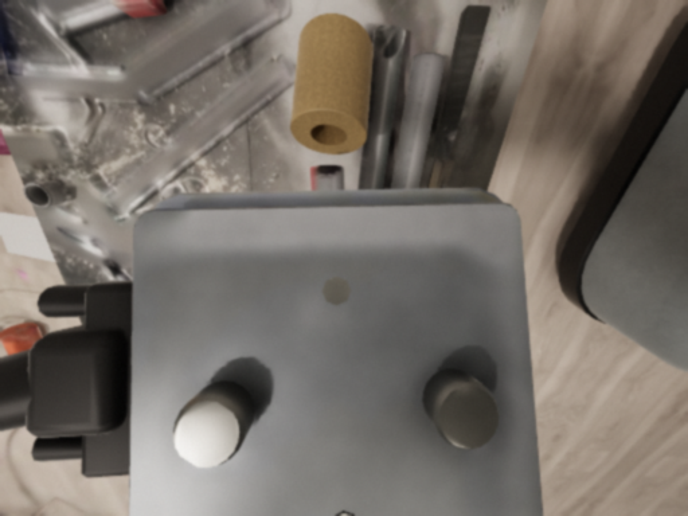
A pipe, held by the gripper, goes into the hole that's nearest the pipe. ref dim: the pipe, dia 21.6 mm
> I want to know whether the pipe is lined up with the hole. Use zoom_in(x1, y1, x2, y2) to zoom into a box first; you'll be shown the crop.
zoom_in(240, 90, 380, 230)
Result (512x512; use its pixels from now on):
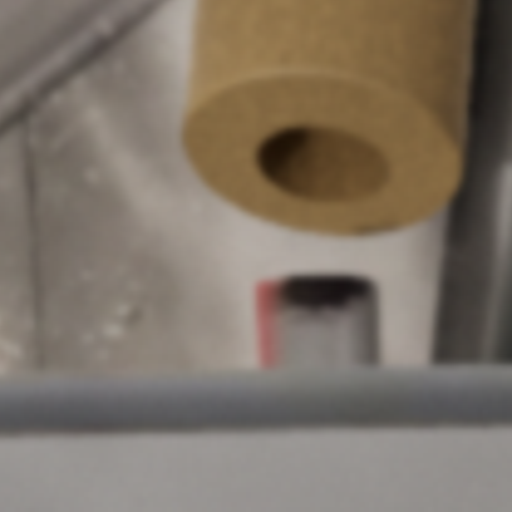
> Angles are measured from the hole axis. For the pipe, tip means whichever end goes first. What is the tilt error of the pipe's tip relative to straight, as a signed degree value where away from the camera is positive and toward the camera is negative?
-14.0°
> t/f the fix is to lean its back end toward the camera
true
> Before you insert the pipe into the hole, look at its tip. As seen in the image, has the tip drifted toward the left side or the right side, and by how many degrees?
The left side, 7.9 degrees
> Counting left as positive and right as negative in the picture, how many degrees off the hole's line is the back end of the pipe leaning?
-7.9°
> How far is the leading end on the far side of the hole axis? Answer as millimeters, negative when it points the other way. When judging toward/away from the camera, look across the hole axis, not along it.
1.7
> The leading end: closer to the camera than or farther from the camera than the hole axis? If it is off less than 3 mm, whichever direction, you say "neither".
neither
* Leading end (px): (316, 286)
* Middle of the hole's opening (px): (323, 167)
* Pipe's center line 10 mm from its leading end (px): (319, 346)
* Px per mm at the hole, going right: 5.8
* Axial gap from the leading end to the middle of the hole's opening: 20.6 mm
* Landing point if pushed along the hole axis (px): (326, 173)
